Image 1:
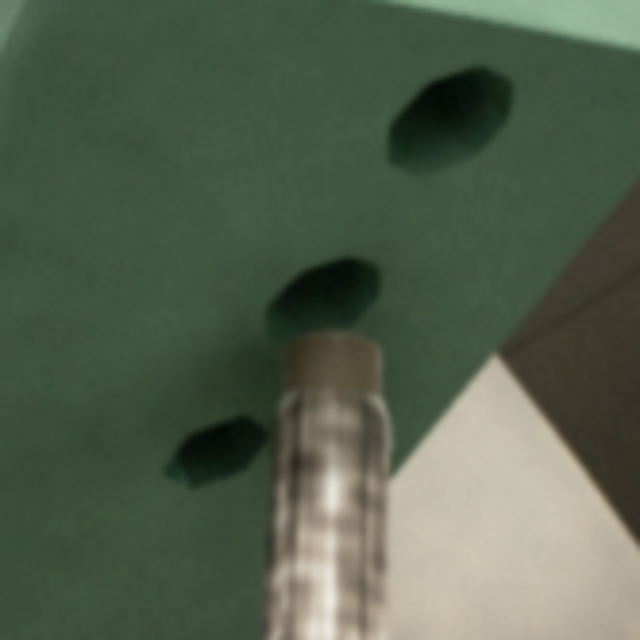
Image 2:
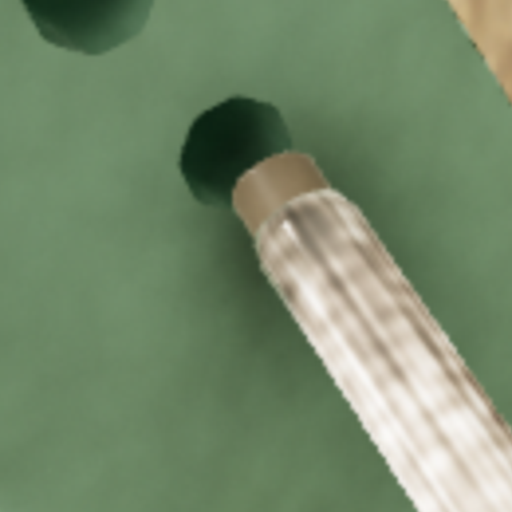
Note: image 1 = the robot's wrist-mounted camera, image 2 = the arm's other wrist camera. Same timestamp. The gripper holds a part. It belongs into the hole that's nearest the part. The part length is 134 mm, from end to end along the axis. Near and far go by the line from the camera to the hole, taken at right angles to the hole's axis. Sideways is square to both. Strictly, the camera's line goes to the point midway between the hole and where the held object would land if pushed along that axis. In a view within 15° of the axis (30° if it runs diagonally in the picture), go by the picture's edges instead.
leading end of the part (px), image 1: (332, 340)
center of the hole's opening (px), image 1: (323, 302)
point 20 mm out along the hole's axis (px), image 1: (425, 483)
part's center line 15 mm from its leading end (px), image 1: (327, 506)
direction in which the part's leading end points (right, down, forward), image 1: [0.05, -0.93, 0.36]
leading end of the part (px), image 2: (267, 174)
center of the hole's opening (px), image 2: (237, 154)
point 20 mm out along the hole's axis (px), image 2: (350, 238)
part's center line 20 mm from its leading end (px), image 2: (378, 340)
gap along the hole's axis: 3 mm
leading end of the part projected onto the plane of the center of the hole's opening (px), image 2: (251, 162)
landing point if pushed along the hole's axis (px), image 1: (318, 316)

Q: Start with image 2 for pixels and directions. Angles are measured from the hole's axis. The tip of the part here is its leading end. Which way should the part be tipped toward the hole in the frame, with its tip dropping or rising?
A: dropping

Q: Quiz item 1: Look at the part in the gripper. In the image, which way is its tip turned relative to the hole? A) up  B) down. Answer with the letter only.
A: A

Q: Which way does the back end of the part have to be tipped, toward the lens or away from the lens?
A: Toward the lens

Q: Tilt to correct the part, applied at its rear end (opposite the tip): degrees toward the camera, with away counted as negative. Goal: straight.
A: 23°

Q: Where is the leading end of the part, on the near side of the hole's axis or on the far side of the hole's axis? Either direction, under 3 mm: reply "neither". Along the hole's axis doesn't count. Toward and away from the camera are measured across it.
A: neither

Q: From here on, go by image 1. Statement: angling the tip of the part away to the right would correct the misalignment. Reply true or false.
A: false

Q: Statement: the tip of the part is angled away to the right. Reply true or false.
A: true
